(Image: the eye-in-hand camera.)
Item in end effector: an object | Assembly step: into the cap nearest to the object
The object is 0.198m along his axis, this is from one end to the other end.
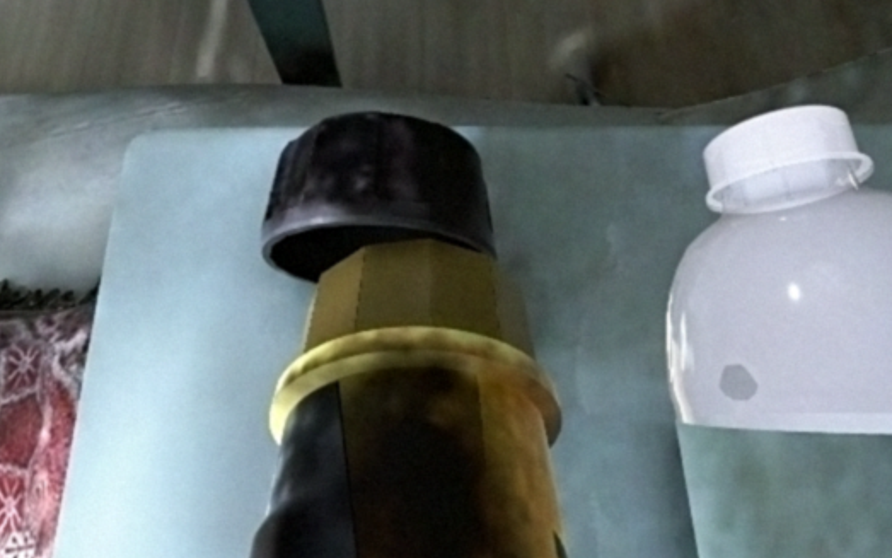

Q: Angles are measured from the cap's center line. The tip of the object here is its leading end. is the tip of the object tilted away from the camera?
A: yes
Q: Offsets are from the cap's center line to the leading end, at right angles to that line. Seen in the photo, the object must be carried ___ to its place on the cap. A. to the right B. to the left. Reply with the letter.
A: B
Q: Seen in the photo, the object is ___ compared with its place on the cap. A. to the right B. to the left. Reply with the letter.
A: A
